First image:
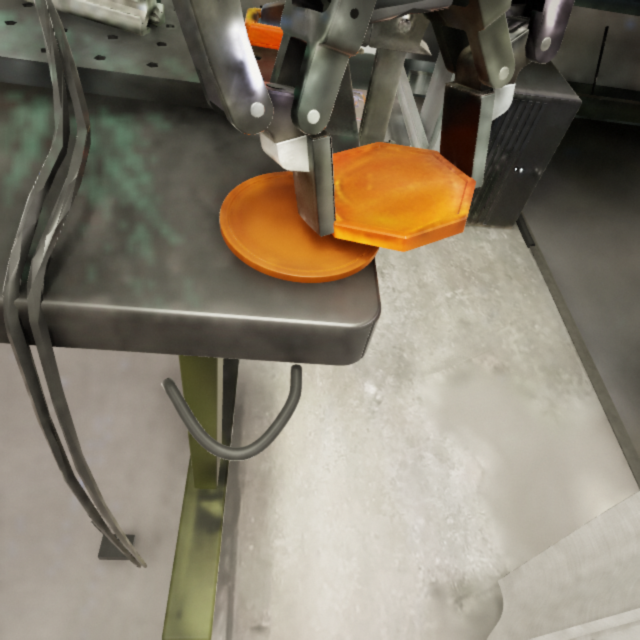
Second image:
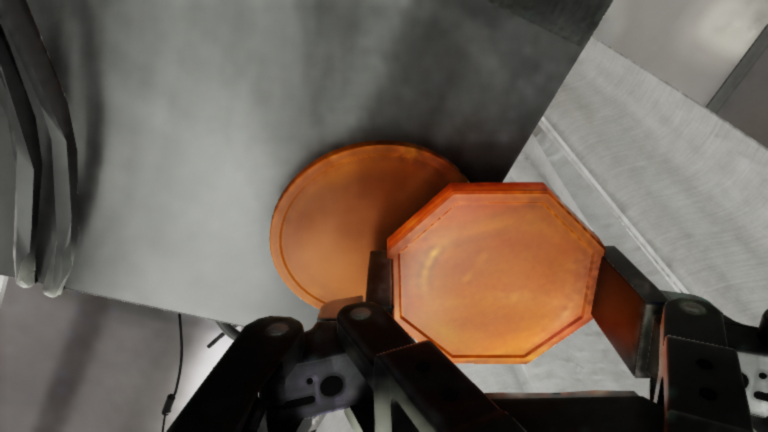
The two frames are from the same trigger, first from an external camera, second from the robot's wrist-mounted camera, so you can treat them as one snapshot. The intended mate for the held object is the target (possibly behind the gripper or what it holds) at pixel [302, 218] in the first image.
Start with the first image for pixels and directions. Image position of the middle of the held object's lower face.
(389, 198)
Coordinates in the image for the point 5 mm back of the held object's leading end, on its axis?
(390, 188)
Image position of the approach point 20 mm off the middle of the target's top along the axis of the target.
(309, 176)
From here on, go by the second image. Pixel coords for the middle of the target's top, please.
(378, 241)
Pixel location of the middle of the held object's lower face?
(489, 273)
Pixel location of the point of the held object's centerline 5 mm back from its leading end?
(492, 282)
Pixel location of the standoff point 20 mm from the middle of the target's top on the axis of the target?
(386, 282)
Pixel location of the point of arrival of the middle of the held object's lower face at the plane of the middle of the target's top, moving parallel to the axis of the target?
(481, 254)
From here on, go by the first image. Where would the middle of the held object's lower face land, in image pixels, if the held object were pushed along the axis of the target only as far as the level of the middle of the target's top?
(383, 217)
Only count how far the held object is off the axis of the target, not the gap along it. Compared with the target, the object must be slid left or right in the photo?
Left
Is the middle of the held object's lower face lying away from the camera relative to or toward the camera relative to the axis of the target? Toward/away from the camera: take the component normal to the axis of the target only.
away
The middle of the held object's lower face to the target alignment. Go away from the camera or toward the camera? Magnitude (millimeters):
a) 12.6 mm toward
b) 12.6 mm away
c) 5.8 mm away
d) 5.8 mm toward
a
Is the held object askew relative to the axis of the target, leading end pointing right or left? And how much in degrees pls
9° right
